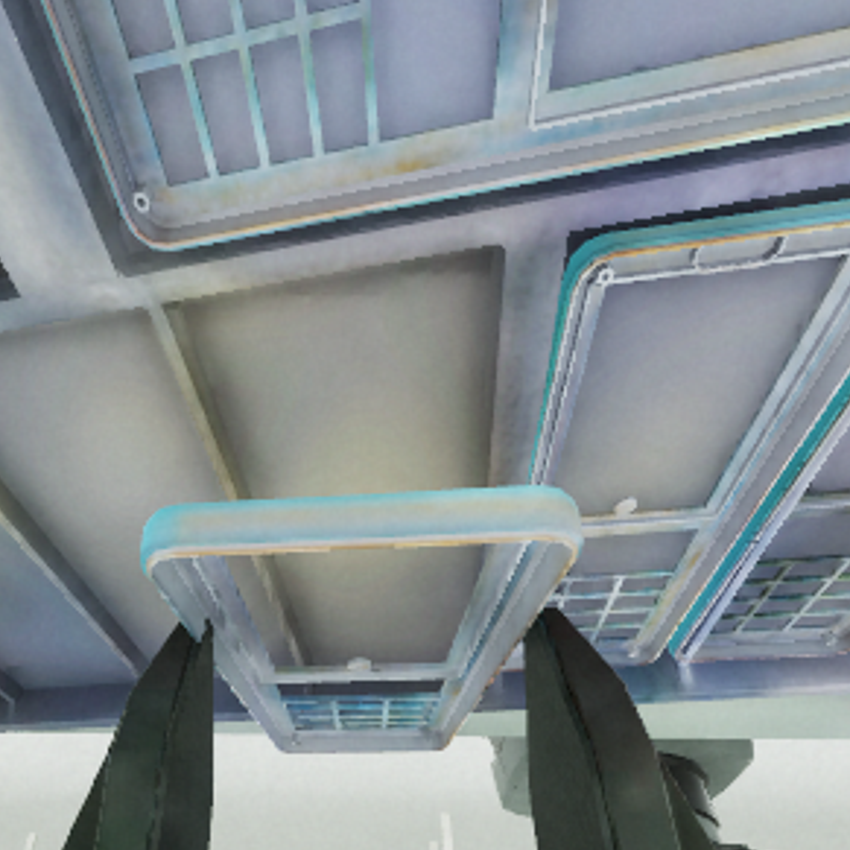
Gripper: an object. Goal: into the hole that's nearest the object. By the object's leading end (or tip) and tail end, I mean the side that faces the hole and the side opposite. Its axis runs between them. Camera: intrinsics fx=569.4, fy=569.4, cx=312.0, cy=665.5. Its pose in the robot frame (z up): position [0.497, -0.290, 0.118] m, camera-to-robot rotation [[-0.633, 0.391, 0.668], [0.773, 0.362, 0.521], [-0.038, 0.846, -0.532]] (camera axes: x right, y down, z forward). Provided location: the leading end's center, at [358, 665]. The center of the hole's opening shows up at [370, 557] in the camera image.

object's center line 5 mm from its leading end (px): [359, 685]
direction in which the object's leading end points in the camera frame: [0.00, -0.94, 0.33]
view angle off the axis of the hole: 47°
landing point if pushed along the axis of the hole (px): [358, 542]
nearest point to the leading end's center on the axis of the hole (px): [373, 677]
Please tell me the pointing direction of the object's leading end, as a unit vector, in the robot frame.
[-0.15, -0.17, -0.97]
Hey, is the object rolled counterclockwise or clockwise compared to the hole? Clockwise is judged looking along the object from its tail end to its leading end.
clockwise
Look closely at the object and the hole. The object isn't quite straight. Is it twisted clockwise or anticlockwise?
clockwise
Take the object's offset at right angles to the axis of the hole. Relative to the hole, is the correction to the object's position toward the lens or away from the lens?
Away from the lens
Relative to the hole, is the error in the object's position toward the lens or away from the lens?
Toward the lens
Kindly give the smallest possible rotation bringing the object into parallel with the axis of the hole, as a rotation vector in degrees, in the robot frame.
[10, -9, 0]
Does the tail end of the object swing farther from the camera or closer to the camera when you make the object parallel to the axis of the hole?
closer
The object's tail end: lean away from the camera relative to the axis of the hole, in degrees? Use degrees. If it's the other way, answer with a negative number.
13
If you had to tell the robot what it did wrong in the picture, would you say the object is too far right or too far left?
I'd say it's too far left.
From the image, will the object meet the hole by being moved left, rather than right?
No
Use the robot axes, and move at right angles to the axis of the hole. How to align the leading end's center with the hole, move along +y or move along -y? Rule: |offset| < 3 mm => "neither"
+y
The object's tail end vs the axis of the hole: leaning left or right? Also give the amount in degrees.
right, 1°
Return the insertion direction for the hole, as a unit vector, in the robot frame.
[0.00, 0.00, -1.00]
